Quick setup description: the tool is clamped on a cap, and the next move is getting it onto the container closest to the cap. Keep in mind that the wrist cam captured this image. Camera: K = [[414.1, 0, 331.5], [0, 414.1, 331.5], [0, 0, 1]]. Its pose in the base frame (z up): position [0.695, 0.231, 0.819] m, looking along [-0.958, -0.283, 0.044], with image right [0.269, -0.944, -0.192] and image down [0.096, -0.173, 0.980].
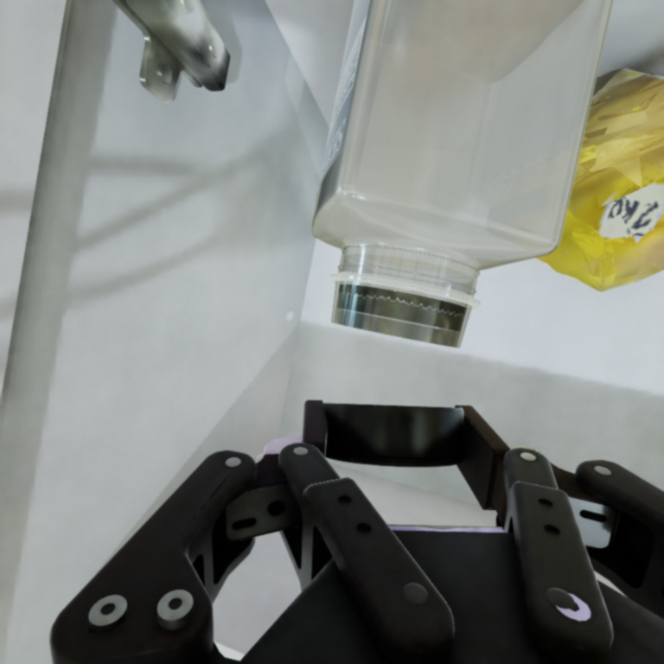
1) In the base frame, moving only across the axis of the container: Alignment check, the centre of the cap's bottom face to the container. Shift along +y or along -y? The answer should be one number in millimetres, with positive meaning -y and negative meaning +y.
-6

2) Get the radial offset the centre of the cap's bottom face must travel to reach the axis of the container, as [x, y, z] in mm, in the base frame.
[2.8, 5.7, 0.0]

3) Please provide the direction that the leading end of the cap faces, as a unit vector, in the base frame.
[-0.25, 0.09, -0.97]

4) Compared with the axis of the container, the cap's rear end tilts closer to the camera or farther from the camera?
closer

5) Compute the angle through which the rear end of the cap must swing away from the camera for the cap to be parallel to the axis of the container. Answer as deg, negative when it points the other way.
11

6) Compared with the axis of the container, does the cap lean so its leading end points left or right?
left

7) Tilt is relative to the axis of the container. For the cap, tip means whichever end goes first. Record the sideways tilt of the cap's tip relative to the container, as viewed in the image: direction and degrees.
Left, 11°

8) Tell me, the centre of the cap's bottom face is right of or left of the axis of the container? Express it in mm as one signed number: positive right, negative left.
4

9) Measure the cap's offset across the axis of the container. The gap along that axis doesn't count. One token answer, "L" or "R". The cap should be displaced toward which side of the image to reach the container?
L
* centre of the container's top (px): (393, 334)
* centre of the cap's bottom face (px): (390, 405)
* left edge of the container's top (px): (331, 322)
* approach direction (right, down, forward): [0.19, -0.98, -0.04]
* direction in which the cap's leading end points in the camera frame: [0.04, -0.98, 0.17]
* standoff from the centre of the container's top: 27 mm
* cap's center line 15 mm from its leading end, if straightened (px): (382, 442)
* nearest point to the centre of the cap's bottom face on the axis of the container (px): (379, 405)
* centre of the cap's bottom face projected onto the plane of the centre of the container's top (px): (404, 336)
